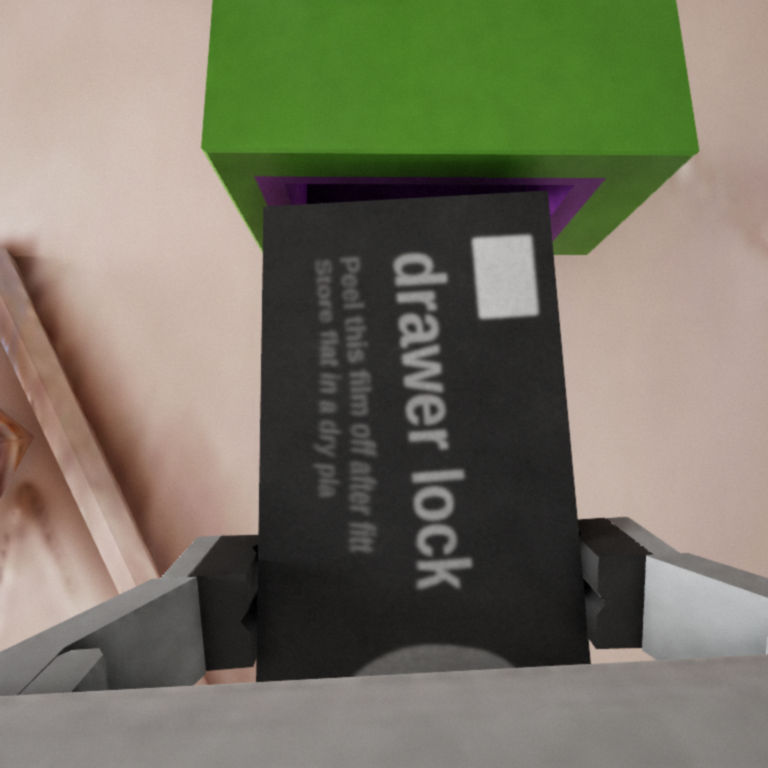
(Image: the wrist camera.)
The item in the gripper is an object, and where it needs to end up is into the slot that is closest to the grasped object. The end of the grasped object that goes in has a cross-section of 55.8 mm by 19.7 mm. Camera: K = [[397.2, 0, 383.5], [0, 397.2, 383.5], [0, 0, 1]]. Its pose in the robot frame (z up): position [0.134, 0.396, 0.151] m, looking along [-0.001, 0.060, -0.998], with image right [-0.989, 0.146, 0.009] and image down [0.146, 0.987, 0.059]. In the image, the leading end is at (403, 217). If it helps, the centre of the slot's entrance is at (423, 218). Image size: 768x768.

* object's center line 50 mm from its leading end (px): (413, 453)
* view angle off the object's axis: 66°
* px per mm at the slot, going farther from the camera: 2.4
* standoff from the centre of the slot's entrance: 6 mm
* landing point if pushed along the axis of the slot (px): (402, 193)
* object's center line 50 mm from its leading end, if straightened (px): (406, 456)
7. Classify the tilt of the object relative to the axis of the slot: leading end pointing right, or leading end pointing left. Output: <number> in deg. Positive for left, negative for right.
1
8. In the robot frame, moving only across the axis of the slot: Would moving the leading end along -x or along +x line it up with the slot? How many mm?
-x, 5 mm
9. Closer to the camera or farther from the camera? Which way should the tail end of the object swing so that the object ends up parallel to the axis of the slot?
closer
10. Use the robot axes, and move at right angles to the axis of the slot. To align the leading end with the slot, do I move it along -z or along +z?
-z
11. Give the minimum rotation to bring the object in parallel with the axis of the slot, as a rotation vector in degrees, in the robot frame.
[8, -1, -2]
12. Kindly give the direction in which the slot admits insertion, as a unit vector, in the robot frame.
[-0.14, -0.97, -0.22]
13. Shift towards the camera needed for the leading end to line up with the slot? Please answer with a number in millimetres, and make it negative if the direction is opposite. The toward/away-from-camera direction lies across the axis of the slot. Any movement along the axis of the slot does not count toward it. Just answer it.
-10
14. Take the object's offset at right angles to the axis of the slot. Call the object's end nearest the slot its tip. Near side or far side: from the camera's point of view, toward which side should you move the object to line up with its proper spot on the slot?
Far side
